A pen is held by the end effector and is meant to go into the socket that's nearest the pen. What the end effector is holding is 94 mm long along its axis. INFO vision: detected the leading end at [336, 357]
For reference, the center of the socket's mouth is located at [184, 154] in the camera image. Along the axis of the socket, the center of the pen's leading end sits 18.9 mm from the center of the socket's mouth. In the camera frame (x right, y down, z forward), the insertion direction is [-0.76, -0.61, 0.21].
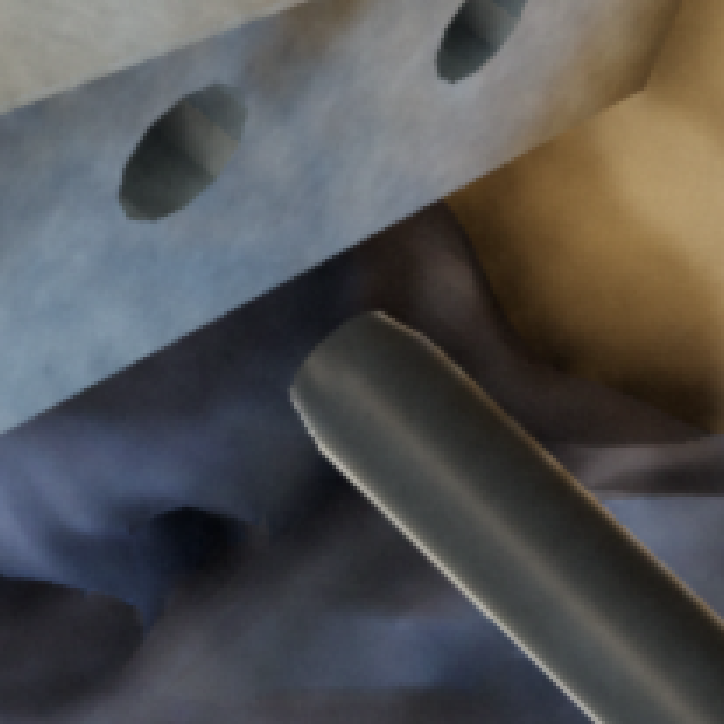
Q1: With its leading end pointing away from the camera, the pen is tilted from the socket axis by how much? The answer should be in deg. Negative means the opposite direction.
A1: 0
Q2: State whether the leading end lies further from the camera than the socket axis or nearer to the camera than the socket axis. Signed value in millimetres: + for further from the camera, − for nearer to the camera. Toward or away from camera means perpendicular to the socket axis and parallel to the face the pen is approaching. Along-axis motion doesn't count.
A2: 1.9
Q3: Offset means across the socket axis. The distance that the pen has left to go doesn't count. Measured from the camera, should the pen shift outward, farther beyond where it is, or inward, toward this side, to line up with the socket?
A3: Inward
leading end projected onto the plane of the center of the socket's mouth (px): [156, 204]
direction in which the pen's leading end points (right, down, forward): [-0.72, -0.66, 0.22]
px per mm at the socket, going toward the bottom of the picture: 13.5
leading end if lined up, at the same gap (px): [368, 307]
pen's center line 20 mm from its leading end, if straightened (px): [541, 530]
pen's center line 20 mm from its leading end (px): [528, 544]
